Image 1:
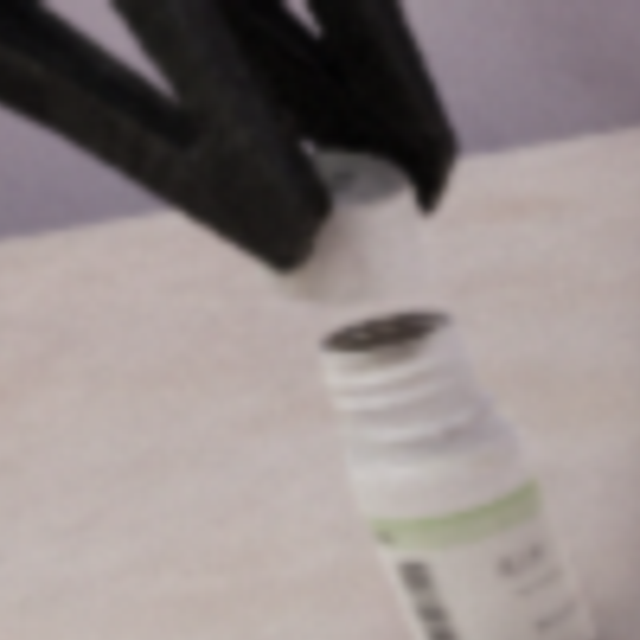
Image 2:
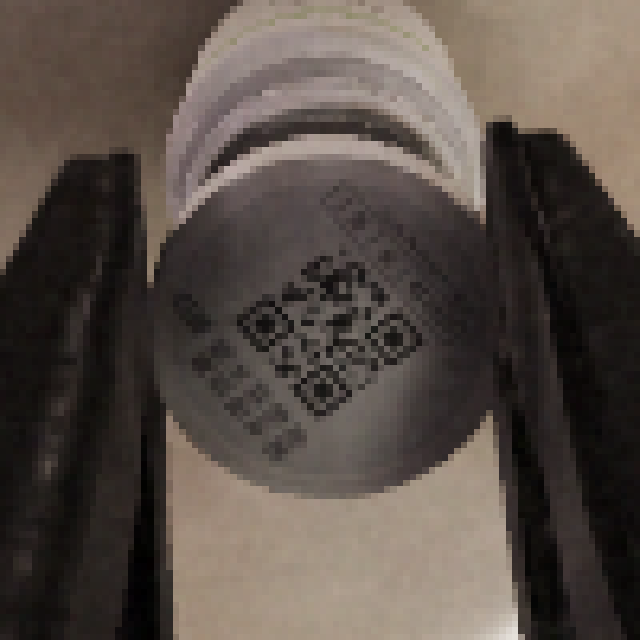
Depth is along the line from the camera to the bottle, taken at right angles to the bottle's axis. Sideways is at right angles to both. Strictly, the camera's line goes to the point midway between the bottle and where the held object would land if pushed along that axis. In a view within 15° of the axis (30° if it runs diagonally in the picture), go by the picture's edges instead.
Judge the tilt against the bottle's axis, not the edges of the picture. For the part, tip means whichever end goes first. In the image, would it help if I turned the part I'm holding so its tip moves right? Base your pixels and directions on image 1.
Yes
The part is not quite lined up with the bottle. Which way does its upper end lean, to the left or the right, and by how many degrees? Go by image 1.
To the right, 6°
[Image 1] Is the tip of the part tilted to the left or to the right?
The tip is tilted to the left.
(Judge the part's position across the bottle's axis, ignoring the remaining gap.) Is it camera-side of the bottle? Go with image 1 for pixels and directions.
No.
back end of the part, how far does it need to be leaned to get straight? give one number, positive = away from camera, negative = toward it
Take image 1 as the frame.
+8°
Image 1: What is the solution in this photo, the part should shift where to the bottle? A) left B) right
B
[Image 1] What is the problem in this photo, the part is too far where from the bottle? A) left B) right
A
